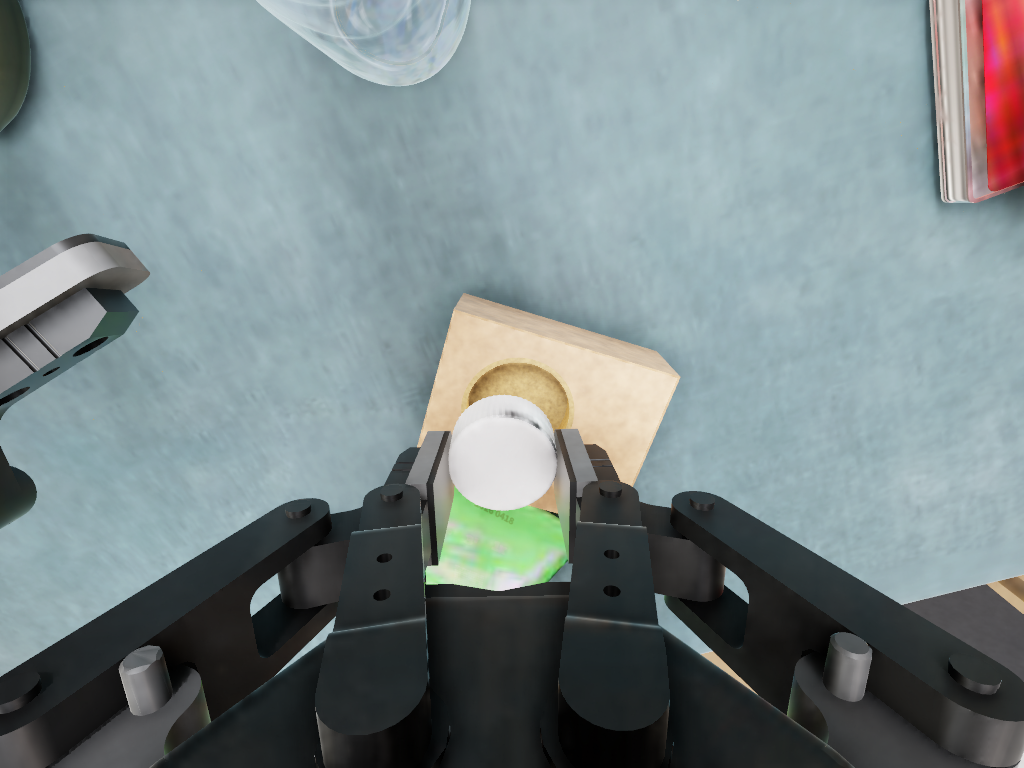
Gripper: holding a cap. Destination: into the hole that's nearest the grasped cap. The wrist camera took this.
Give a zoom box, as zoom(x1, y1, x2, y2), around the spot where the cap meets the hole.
zoom(400, 300, 620, 520)
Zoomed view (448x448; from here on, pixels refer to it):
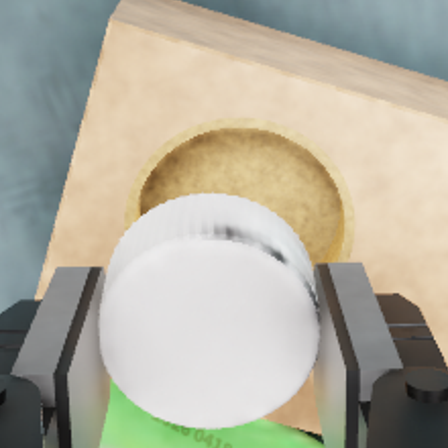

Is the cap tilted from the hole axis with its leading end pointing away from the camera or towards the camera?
Towards

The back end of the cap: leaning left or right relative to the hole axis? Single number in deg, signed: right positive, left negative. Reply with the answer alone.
1

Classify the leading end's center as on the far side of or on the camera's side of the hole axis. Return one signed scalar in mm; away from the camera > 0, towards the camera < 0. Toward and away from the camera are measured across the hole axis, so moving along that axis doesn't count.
-2

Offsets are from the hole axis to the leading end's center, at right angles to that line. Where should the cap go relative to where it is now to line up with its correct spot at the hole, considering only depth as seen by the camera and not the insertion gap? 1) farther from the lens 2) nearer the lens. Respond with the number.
1

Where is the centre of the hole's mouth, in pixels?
x=239, y=228

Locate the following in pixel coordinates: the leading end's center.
x=210, y=283

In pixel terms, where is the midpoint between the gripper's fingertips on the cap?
x=210, y=342

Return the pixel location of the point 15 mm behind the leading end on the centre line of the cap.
x=209, y=335

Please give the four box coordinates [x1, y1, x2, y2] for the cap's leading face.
[107, 189, 312, 371]

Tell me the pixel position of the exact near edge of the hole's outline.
x=243, y=127

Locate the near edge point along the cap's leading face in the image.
x=213, y=189

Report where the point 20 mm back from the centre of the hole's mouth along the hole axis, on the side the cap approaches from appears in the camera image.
x=239, y=275

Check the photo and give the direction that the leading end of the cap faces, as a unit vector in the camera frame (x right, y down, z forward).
[-0.01, -0.39, 0.92]

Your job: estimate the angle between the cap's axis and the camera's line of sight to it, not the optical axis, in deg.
29°

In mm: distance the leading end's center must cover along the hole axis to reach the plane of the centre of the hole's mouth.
27 mm

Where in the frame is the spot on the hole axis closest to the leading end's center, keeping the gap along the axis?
x=239, y=294

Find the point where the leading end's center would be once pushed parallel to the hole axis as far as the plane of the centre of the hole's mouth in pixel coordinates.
x=214, y=219
